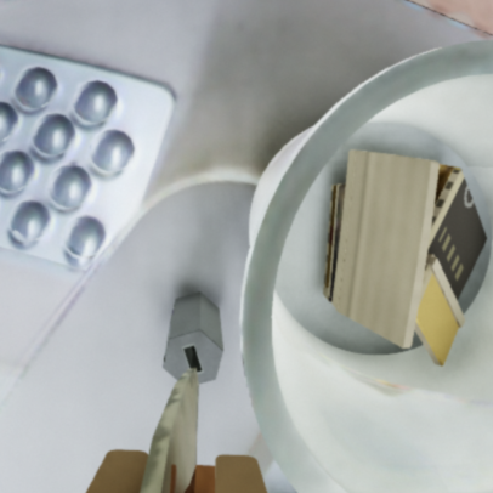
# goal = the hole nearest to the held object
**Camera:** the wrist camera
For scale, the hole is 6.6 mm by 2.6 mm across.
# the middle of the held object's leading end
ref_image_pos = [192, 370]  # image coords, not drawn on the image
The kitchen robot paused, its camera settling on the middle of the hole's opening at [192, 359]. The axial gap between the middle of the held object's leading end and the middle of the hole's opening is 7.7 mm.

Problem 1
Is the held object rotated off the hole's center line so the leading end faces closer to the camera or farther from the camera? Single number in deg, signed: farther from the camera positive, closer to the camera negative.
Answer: +9.3
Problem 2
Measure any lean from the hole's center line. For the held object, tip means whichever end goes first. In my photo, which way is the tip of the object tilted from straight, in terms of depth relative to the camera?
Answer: Away from the camera
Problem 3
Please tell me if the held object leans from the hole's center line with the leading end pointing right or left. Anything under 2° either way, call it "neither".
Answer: neither
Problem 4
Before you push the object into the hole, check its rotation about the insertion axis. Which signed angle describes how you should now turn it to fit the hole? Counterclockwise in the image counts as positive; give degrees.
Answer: +5.5°
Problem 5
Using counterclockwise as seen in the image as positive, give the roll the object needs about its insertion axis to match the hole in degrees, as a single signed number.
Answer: 5.5
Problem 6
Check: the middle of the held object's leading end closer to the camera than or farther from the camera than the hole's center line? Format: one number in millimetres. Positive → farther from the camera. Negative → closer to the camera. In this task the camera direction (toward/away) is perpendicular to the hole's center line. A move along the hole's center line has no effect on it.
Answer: 0
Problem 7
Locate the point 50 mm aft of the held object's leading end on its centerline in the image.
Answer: [184, 439]
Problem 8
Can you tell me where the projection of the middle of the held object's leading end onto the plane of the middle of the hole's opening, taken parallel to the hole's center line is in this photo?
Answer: [193, 358]
